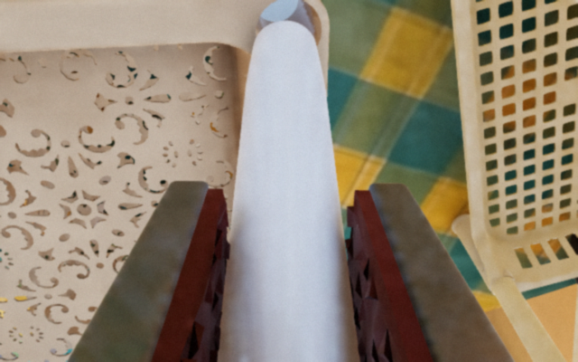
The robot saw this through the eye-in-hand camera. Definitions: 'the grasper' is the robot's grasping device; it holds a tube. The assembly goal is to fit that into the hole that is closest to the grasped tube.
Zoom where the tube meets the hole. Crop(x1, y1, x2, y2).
crop(170, 0, 440, 270)
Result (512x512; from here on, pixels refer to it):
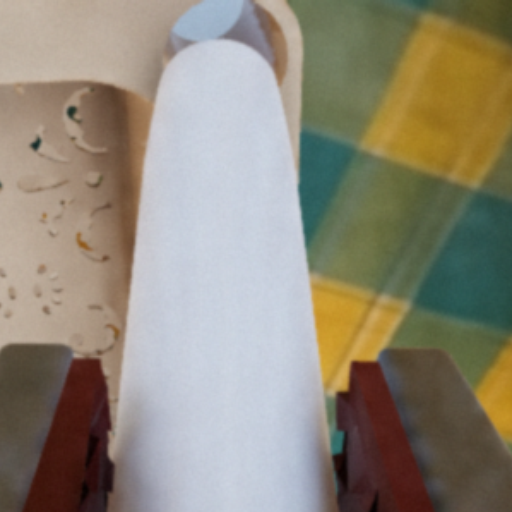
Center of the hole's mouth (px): [225, 61]
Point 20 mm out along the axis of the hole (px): [246, 117]

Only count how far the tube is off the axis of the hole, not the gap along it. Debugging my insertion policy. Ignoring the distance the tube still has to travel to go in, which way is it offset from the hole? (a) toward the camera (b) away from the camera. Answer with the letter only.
b
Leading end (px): [218, 94]
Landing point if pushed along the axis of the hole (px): [213, 78]
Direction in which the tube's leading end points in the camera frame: [-0.01, -0.67, 0.74]
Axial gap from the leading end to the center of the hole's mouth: 0.006 m
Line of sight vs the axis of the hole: 19 degrees
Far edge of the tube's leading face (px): [237, 145]

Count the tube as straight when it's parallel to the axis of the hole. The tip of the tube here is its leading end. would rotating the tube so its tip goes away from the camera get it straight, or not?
yes

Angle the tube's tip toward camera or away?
away

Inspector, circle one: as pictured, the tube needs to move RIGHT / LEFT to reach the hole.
Right

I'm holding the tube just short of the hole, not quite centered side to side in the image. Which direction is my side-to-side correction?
Rightward.
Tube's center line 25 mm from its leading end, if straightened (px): [244, 177]
